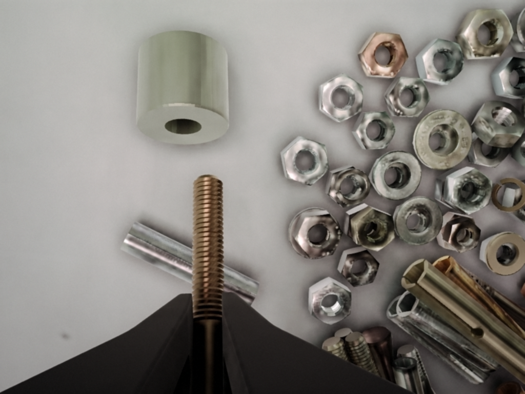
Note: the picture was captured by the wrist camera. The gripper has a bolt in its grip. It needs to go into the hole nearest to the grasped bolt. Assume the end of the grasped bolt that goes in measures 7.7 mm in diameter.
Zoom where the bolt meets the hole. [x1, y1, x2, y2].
[100, 100, 320, 320]
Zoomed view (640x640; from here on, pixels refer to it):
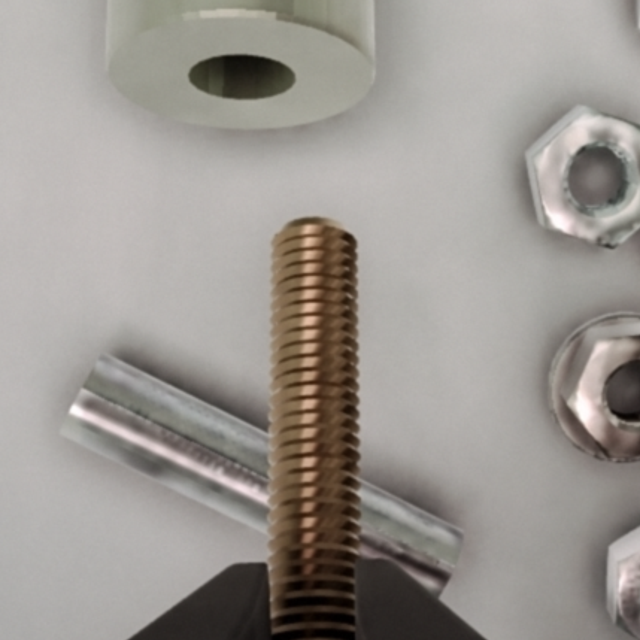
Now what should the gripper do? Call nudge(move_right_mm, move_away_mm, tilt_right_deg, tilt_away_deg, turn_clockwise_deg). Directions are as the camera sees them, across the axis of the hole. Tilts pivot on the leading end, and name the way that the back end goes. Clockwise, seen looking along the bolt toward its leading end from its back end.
nudge(-6.6, 3.3, 1, 9, 0)
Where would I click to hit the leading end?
(314, 233)
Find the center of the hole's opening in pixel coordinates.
(242, 77)
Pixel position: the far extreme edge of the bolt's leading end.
(313, 252)
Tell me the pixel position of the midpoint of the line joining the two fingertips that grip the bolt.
(313, 634)
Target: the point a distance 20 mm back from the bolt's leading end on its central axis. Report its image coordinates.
(314, 444)
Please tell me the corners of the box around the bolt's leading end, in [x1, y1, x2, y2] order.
[270, 212, 357, 252]
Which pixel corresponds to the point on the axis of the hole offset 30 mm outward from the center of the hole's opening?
(240, 386)
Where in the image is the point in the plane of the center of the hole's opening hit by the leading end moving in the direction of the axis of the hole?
(312, 63)
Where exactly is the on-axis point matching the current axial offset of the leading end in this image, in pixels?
(241, 244)
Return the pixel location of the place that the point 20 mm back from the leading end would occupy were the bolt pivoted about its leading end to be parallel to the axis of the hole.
(316, 453)
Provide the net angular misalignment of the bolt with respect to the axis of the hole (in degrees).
9
